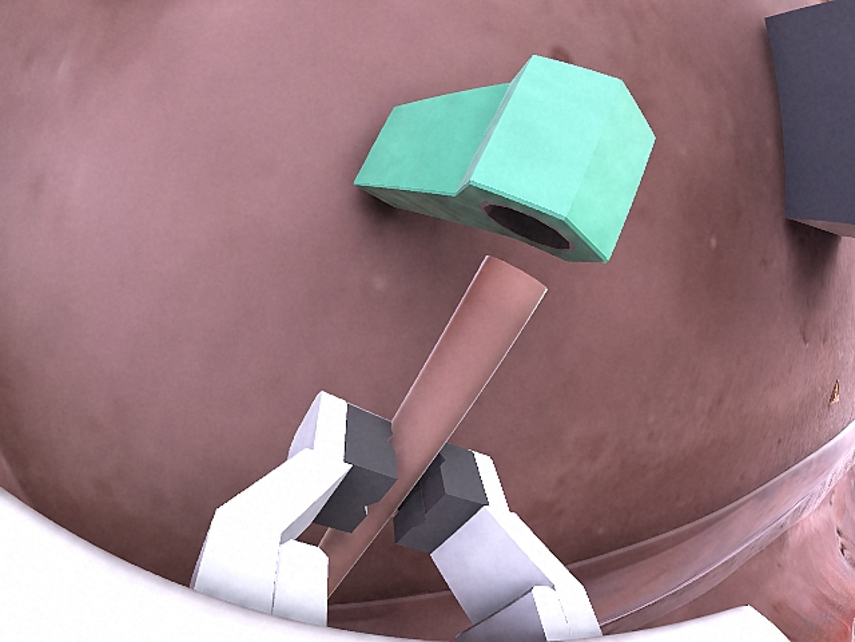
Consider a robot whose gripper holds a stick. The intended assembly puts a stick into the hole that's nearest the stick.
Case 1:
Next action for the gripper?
Swing the stick's tail end 3.4° right, pivoting on its leading end. Shift the stick 2 mm left and 3 mm away from the camera. Then push it straight in.
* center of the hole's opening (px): (526, 227)
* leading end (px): (516, 272)
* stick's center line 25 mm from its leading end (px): (445, 397)
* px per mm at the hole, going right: 5.5
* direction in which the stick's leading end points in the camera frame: [0.48, -0.87, -0.11]
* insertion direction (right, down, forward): [0.43, -0.90, -0.09]
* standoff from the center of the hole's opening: 8 mm
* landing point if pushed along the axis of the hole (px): (537, 228)
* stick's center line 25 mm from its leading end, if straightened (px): (452, 402)
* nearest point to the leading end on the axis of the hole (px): (506, 269)
